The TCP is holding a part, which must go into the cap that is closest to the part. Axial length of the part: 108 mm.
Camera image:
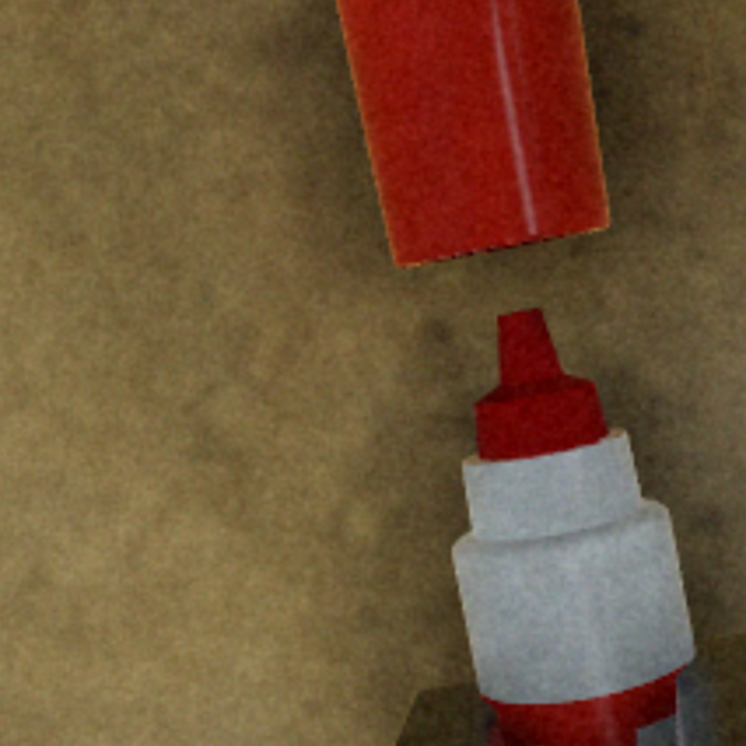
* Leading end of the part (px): [519, 311]

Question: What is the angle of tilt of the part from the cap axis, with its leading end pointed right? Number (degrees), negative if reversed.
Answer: +1
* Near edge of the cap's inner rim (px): [502, 245]
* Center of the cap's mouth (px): [503, 247]
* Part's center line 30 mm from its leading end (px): [594, 703]
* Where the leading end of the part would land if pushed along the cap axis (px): [506, 246]
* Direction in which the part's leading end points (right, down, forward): [-0.17, -0.98, -0.09]
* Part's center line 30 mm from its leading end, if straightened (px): [598, 700]
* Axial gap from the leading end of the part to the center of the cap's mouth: 4.8 mm
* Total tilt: 1 degree
